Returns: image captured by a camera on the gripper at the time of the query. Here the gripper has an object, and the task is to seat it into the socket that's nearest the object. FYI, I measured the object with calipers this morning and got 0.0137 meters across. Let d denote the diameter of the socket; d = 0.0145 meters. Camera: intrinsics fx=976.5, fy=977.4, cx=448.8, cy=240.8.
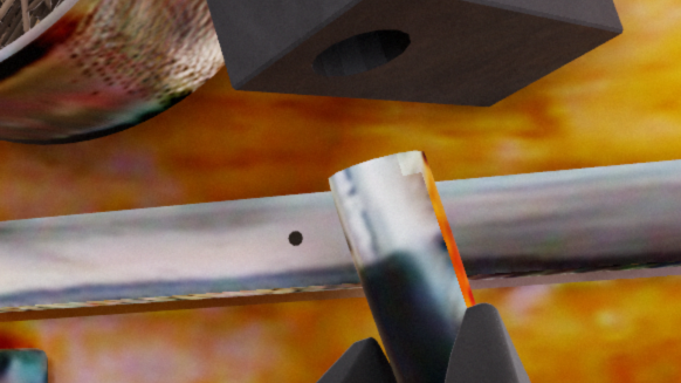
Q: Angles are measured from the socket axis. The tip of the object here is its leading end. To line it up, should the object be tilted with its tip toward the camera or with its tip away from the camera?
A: Tilt it 5.4° with its tip away from the camera.
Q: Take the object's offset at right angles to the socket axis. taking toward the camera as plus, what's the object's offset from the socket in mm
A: +3.7 mm
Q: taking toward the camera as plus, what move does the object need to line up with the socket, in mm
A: -3.7 mm
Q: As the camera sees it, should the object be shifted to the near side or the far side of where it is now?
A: the far side
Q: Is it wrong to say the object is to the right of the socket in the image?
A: Yes
